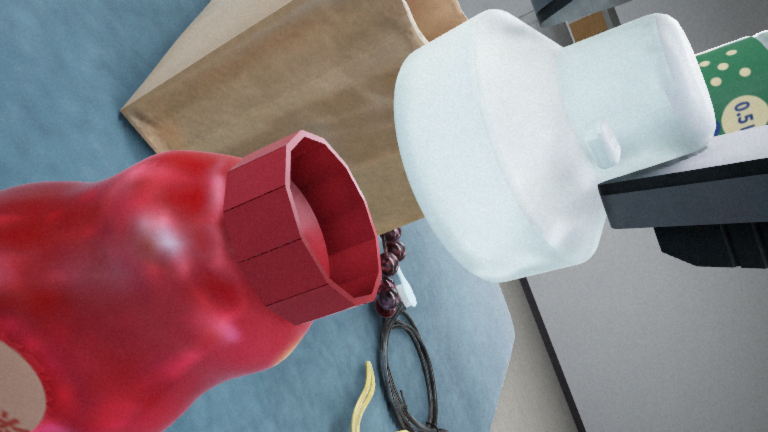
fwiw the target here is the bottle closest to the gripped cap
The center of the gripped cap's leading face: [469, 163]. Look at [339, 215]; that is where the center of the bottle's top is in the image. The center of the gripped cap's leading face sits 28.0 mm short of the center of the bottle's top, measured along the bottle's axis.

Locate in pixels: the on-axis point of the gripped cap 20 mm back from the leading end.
[581, 118]
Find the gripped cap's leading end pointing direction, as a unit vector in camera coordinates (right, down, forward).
[-0.76, 0.28, 0.58]
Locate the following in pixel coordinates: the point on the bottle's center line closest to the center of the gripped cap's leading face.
[472, 163]
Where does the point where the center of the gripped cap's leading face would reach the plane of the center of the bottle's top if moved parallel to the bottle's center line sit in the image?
[330, 218]
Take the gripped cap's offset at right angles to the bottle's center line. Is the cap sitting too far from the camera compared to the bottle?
No
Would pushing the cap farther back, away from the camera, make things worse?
No
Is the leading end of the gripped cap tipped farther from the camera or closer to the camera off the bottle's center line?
Farther
